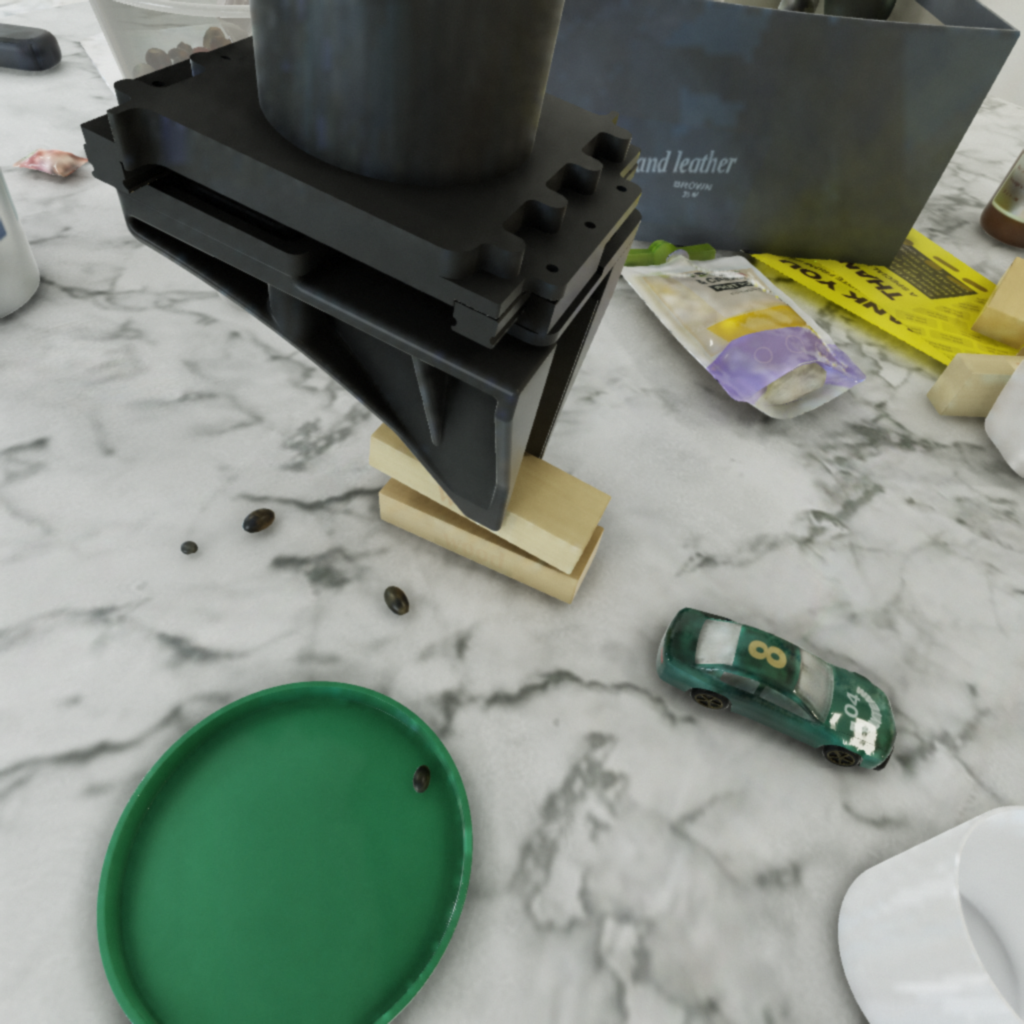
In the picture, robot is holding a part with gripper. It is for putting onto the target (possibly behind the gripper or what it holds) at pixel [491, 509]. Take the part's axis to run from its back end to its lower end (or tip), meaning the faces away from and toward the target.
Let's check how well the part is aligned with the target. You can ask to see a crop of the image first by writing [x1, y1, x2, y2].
[310, 330, 730, 750]
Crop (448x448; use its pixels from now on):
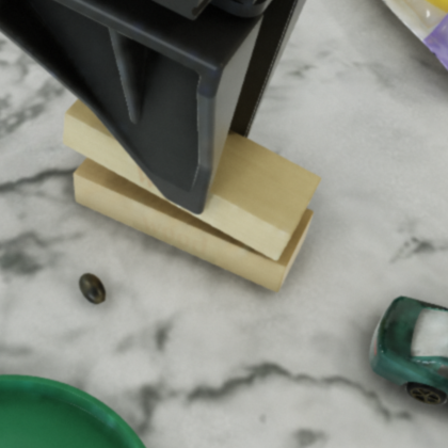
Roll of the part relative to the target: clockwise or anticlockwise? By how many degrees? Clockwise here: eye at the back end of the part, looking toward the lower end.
0°
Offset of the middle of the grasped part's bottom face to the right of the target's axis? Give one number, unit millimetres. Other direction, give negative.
-2.7
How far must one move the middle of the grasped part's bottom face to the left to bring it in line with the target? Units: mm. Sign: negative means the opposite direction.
-2.7
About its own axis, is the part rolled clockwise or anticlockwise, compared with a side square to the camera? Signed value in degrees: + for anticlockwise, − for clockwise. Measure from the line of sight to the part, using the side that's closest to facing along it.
-14
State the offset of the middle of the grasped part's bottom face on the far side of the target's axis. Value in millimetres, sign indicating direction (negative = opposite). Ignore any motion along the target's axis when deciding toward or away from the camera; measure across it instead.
-0.2
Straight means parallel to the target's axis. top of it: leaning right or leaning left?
right
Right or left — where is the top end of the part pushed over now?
It is pushed over to the right.
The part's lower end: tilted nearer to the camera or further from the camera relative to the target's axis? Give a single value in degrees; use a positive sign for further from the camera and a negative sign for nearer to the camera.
+4
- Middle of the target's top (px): (193, 191)
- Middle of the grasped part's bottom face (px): (186, 174)
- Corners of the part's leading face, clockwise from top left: (105, 95), (307, 204), (276, 262), (61, 144)
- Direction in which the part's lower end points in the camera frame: [-0.21, 0.56, 0.80]
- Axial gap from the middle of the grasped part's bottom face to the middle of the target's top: 8.2 mm
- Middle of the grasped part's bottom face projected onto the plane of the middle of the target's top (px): (184, 191)
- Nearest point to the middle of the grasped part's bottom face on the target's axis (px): (195, 175)
